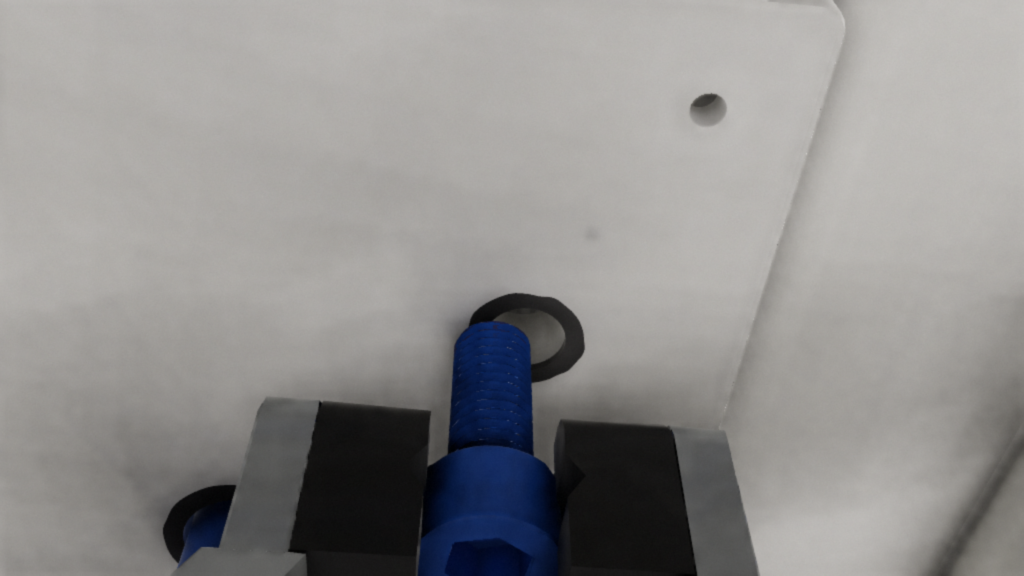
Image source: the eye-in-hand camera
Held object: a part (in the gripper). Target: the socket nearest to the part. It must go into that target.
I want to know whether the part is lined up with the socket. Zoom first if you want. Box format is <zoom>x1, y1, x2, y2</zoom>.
<zoom>300, 256, 620, 576</zoom>
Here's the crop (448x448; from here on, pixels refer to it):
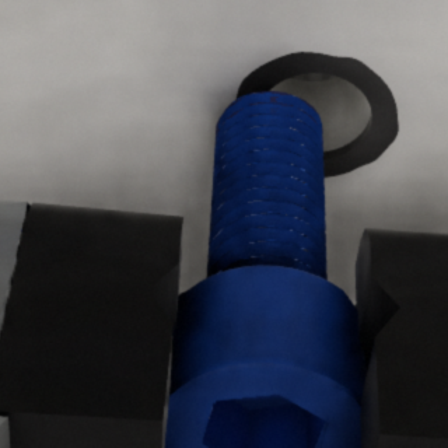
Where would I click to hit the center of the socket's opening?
(314, 117)
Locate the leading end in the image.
(269, 127)
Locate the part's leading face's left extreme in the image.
(215, 127)
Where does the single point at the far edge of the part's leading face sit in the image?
(270, 168)
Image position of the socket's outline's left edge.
(257, 117)
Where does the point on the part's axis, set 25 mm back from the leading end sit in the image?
(262, 388)
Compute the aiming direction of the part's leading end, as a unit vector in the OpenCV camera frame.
[0.00, -0.60, 0.80]
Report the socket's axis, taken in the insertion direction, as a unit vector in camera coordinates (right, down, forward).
[0.00, -0.60, 0.80]
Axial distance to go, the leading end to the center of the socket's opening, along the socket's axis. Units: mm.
1.0 mm
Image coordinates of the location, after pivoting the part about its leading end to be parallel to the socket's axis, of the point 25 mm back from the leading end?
(263, 388)
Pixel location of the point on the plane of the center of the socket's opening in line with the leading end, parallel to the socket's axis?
(269, 119)
